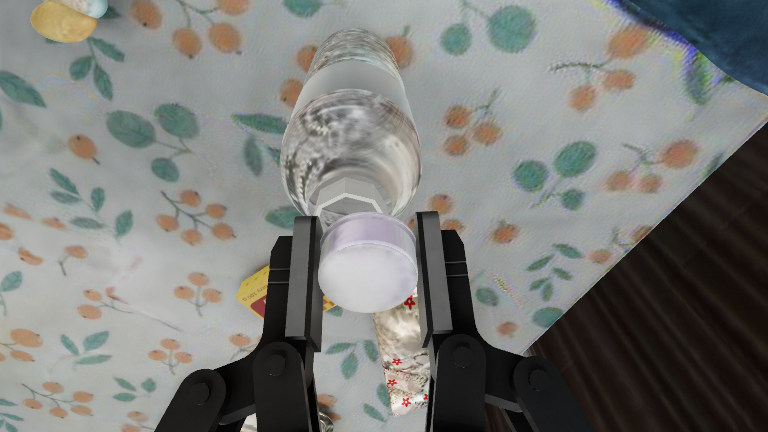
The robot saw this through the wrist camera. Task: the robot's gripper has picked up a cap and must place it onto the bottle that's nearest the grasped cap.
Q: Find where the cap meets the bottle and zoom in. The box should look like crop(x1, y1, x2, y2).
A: crop(270, 140, 470, 340)
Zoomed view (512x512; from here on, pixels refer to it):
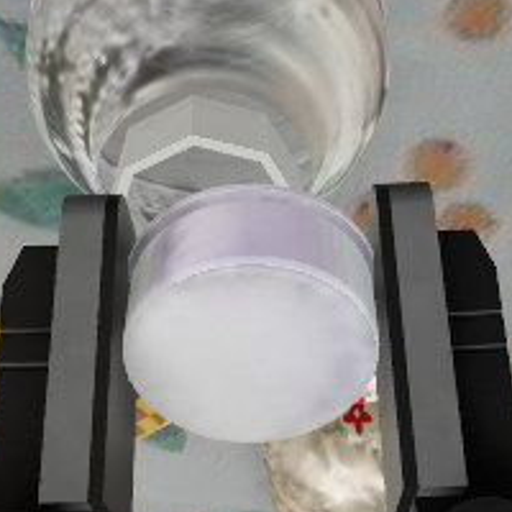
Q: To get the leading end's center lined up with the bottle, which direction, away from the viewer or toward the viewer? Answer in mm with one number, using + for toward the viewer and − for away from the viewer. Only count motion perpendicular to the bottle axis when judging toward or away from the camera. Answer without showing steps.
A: +3.4
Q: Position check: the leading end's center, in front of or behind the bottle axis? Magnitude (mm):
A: 3.4 mm behind
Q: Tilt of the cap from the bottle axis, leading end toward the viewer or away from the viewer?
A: toward
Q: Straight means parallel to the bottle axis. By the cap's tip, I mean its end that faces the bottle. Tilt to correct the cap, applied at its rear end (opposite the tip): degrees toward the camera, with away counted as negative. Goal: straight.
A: 4.9°
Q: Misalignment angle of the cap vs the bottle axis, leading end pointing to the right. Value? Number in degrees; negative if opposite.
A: +0.9
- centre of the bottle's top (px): (204, 221)
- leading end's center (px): (252, 282)
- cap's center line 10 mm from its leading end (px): (252, 338)
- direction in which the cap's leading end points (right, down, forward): [-0.03, -0.60, 0.80]
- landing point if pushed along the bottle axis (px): (250, 243)
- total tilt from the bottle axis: 5.0 degrees
